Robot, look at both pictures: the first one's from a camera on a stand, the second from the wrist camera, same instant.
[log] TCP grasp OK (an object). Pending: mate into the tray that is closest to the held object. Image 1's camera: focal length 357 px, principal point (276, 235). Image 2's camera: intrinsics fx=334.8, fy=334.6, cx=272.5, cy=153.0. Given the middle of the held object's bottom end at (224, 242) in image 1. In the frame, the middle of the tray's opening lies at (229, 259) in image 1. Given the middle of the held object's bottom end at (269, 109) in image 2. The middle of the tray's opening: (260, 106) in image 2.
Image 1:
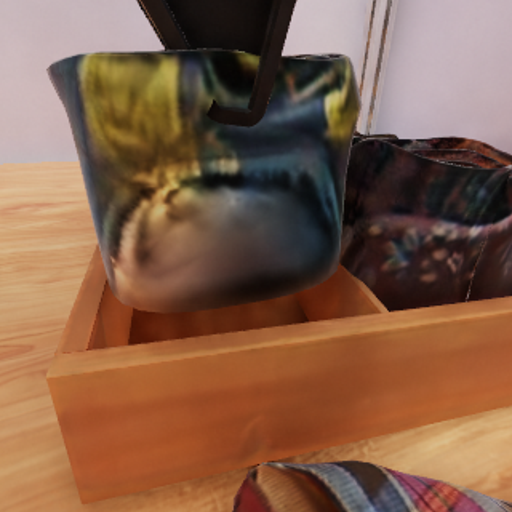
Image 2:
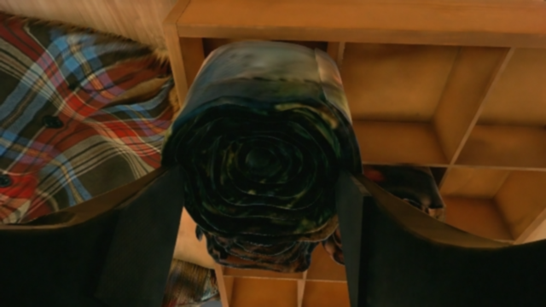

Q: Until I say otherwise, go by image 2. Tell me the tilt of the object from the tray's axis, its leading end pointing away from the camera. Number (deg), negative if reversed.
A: 5
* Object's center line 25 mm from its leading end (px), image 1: (218, 178)
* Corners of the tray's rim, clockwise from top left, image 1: (122, 222), (299, 214), (384, 314), (85, 353)
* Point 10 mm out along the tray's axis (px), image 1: (229, 235)
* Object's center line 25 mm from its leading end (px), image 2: (267, 135)
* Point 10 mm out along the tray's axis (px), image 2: (258, 116)
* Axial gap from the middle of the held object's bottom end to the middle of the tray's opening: 4.4 mm
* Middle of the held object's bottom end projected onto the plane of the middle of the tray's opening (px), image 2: (270, 105)
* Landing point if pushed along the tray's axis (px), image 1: (224, 252)

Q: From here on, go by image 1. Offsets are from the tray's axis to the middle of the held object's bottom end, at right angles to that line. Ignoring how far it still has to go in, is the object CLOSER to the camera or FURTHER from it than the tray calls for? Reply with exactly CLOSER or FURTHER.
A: FURTHER
